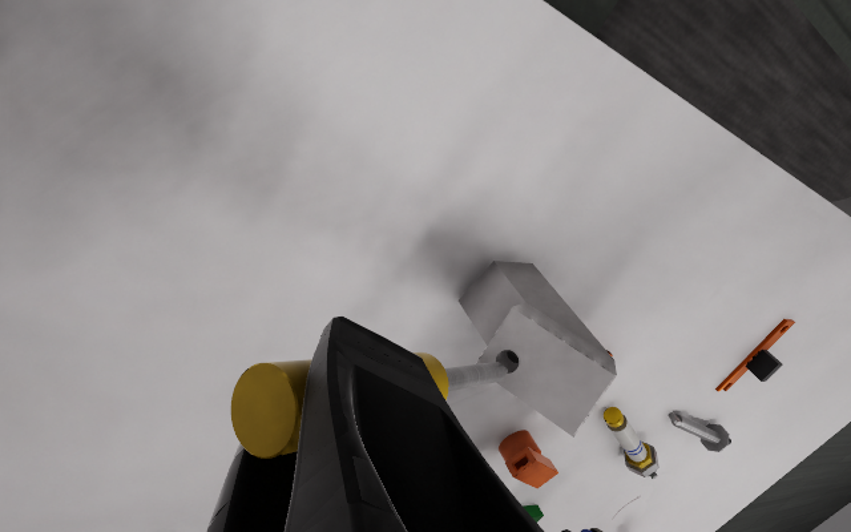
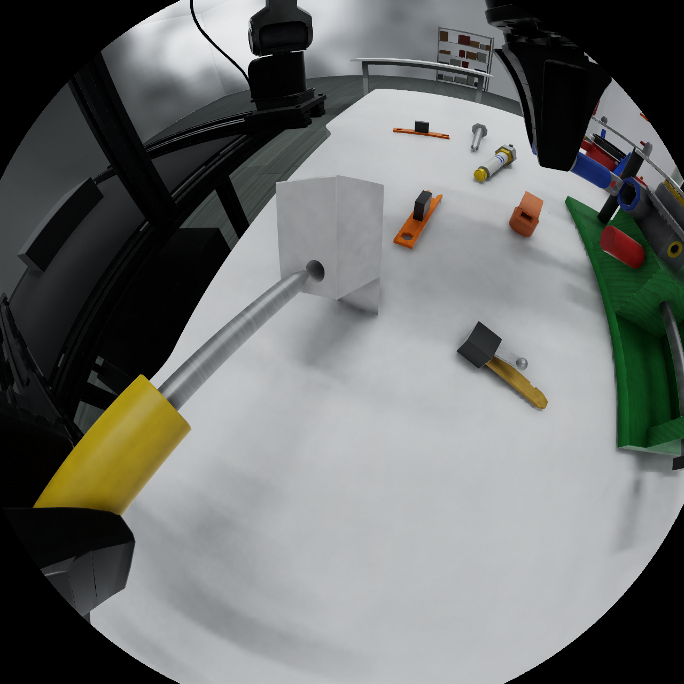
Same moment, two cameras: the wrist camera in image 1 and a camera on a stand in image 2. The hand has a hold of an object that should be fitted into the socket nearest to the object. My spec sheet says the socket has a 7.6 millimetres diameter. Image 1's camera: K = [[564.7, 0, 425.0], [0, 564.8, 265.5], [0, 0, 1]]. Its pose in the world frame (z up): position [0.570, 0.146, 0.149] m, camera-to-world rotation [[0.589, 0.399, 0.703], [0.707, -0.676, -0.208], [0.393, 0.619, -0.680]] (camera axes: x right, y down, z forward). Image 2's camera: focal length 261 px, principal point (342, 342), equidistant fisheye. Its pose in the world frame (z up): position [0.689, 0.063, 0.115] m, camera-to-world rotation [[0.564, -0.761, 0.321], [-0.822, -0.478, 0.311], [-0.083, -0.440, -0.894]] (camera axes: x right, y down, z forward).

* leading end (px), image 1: (503, 370)
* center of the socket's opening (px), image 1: (507, 361)
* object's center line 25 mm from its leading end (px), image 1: (469, 376)
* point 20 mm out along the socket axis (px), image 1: (496, 371)
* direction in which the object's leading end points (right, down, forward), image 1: [0.50, 0.10, 0.86]
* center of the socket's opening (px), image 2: (314, 271)
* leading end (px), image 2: (305, 273)
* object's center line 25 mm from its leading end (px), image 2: (246, 323)
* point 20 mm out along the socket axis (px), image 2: (269, 288)
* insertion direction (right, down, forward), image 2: [0.52, -0.42, 0.74]
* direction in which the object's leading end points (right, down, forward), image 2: [0.47, -0.62, 0.63]
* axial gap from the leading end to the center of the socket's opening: 6.7 mm
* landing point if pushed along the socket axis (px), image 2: (318, 269)
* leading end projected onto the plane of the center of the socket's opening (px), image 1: (507, 367)
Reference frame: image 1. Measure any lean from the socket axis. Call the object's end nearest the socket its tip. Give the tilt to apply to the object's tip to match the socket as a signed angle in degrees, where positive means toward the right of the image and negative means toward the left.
-13°
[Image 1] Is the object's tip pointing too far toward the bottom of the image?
Yes
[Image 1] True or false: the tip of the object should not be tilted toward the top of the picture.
False
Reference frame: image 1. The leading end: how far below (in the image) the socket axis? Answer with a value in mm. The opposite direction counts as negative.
1.9
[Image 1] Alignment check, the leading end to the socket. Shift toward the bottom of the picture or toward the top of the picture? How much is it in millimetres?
up, 1.9 mm
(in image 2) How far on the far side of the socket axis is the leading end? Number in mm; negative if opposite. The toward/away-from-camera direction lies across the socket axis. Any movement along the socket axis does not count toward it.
-1.8
